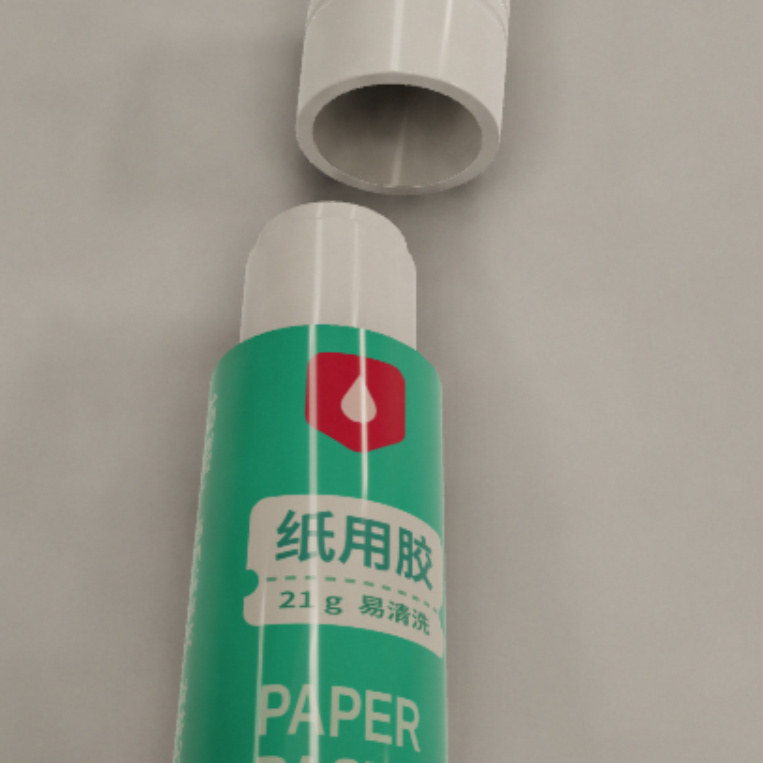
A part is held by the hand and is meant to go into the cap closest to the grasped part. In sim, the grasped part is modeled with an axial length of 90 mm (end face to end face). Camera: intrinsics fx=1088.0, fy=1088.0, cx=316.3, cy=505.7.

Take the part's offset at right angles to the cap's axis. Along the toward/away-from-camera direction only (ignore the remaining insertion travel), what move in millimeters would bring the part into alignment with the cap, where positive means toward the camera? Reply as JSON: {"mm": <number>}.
{"mm": -3.1}
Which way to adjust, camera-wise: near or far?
Far.
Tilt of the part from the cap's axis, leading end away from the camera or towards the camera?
away
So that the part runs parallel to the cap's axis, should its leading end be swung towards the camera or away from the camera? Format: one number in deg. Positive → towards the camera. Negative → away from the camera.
+11
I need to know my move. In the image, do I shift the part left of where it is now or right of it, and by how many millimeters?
Right of it, 6.4 mm
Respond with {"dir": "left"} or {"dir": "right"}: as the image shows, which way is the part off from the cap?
{"dir": "left"}
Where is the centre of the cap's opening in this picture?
x=396, y=139
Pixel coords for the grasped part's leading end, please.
x=331, y=254
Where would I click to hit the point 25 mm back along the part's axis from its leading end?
x=324, y=439
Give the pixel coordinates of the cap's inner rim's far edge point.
x=390, y=186
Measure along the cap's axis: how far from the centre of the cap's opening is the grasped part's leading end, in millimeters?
18.1 mm
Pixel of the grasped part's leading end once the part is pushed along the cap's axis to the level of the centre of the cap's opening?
x=345, y=119
